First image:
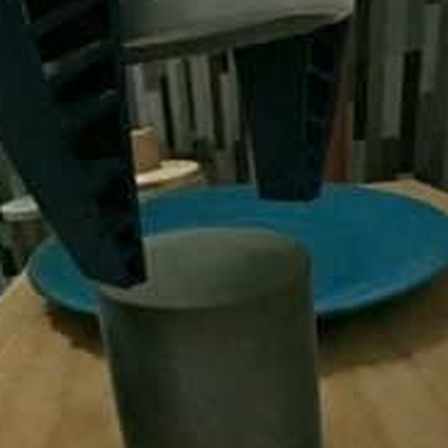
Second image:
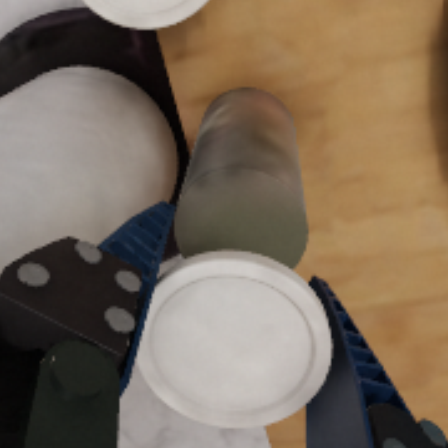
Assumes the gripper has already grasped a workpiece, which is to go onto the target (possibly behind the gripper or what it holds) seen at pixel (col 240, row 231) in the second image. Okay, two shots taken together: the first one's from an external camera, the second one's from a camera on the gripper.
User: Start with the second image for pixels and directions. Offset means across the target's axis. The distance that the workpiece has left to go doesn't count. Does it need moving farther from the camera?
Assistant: No.
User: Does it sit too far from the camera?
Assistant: Yes.
